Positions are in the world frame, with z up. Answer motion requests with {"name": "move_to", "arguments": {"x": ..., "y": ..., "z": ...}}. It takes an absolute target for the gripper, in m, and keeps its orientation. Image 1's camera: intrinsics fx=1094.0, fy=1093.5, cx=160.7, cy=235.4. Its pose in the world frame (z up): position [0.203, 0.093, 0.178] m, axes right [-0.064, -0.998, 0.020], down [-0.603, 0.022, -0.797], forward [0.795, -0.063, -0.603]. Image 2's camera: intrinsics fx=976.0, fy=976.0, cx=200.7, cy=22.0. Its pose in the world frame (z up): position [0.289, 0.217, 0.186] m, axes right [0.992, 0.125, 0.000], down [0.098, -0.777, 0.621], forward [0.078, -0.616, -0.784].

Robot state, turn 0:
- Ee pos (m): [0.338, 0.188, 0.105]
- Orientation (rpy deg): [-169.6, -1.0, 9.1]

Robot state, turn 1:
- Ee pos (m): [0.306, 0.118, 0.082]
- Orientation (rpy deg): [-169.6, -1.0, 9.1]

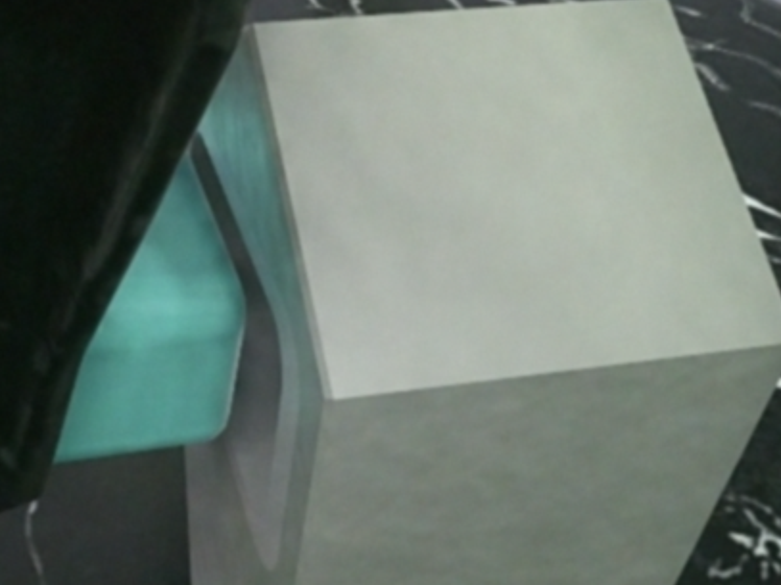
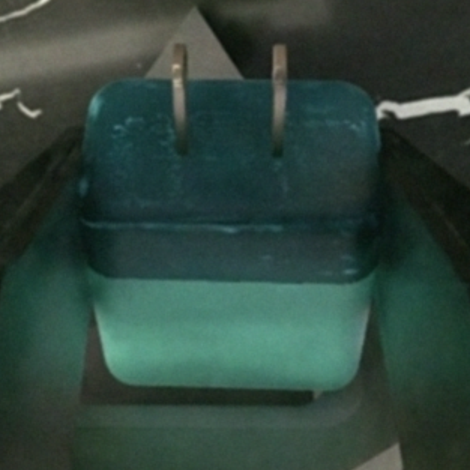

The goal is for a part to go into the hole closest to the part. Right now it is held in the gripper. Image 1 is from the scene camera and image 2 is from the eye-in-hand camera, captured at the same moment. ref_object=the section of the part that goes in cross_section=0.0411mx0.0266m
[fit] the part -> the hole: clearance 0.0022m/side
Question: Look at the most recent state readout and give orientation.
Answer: [-169.6, -1.0, 9.1]

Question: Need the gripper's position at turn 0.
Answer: [0.338, 0.188, 0.105]

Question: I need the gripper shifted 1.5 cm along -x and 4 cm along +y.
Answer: {"name": "move_to", "arguments": {"x": 0.291, "y": 0.158, "z": 0.082}}
